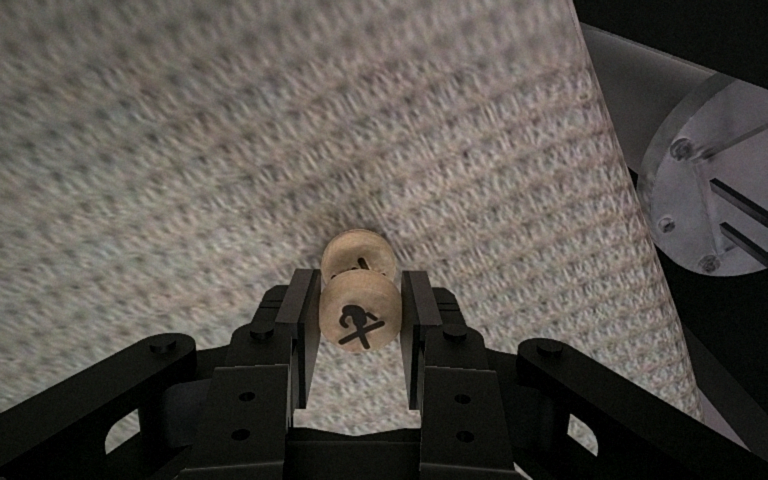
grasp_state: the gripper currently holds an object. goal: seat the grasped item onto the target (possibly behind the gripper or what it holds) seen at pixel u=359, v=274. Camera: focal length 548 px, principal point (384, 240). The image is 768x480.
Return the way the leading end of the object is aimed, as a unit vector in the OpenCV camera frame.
[-0.02, -0.54, 0.84]
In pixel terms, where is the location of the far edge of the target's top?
(362, 303)
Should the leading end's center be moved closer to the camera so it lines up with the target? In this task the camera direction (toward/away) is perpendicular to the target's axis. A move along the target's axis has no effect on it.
no
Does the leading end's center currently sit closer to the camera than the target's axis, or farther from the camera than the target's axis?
closer
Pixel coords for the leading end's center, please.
(361, 299)
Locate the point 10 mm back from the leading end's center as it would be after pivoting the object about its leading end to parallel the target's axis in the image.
(363, 320)
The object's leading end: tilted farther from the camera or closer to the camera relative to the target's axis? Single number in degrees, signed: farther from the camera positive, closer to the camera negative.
-3
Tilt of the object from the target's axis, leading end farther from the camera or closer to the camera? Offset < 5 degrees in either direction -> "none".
none
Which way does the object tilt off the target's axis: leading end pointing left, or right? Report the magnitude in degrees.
5 degrees right
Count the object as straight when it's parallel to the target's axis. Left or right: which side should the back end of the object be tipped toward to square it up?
Right
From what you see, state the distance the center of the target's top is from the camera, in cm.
18.2 cm
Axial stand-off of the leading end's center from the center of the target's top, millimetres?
19 mm
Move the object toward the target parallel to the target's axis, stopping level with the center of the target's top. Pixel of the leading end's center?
(357, 266)
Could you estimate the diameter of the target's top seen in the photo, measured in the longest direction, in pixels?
72
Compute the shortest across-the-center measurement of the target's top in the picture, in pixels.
60
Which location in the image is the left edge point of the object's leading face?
(321, 302)
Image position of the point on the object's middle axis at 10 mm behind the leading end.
(360, 322)
